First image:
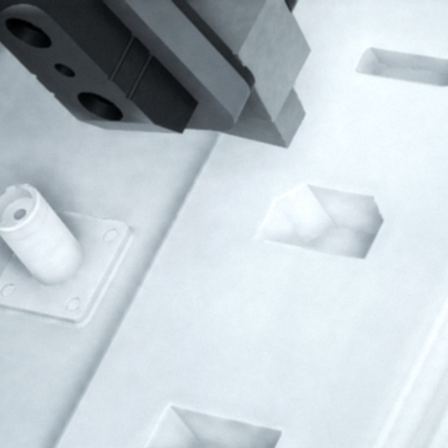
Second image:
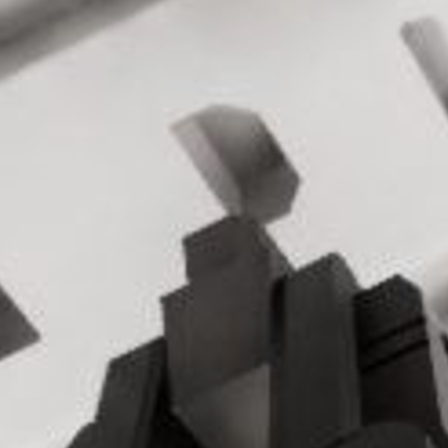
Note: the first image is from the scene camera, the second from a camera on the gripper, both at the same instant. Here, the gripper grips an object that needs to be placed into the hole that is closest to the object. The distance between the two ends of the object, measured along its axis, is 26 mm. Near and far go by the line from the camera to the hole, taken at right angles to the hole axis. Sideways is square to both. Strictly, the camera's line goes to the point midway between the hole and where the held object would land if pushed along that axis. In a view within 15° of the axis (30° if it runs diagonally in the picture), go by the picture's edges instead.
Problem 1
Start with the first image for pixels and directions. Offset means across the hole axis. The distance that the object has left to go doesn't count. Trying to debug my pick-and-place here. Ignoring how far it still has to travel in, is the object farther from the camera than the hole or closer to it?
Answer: Farther
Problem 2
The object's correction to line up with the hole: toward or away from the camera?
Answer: Toward
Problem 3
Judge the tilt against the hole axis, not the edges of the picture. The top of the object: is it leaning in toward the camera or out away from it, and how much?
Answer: In toward the camera, 5 degrees
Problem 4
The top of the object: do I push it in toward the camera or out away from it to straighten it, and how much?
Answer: Out away from the camera, 5 degrees
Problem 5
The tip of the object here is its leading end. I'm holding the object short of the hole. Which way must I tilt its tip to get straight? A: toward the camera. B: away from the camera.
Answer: A
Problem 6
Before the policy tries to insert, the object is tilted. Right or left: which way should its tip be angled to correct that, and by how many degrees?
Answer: Right, 4 degrees
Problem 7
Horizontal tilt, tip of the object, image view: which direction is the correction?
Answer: Right
